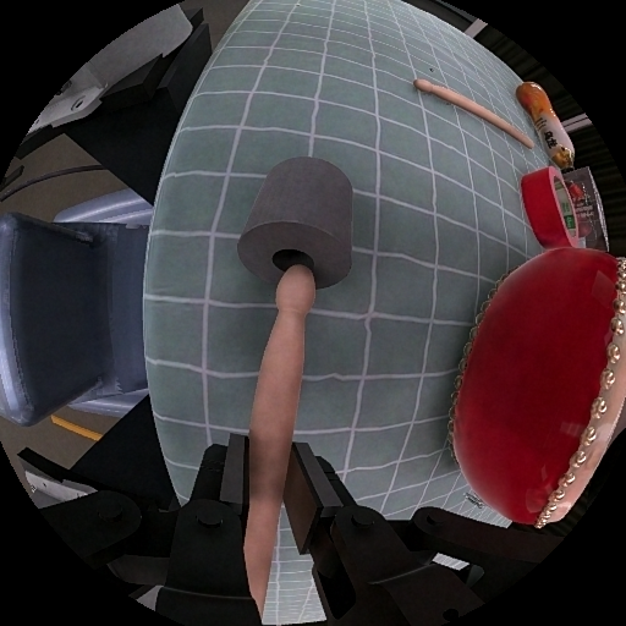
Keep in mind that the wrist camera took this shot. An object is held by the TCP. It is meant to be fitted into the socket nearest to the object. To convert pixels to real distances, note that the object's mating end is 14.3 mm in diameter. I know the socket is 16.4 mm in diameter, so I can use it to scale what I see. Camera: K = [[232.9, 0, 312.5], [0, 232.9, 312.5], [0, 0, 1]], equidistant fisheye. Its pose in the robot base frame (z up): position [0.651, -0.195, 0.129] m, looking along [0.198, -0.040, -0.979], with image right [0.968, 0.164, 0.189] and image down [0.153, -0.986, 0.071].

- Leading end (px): (301, 266)
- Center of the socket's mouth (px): (292, 262)
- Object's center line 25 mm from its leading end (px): (288, 330)
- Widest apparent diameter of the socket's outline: 43 px
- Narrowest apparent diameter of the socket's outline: 24 px
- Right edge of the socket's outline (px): (313, 266)
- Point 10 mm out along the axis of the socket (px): (288, 284)
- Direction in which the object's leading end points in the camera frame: [0.16, -0.95, 0.26]
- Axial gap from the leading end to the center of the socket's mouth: 1.2 mm
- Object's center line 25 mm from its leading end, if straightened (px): (290, 328)
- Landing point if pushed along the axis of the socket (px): (301, 264)

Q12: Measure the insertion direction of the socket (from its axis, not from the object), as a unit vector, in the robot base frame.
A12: [0.05, 0.90, -0.42]

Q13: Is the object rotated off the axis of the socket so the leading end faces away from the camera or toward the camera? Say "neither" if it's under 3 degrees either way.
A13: Toward

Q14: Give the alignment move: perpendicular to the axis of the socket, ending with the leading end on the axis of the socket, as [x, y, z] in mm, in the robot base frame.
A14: [-3.4, 0.1, -0.3]

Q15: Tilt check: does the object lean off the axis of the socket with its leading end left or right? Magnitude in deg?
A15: 1 degree right

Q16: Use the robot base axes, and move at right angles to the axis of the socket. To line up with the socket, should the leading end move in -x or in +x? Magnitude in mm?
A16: 3.4 mm -x

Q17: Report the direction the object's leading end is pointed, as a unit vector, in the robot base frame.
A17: [0.06, 0.95, -0.29]
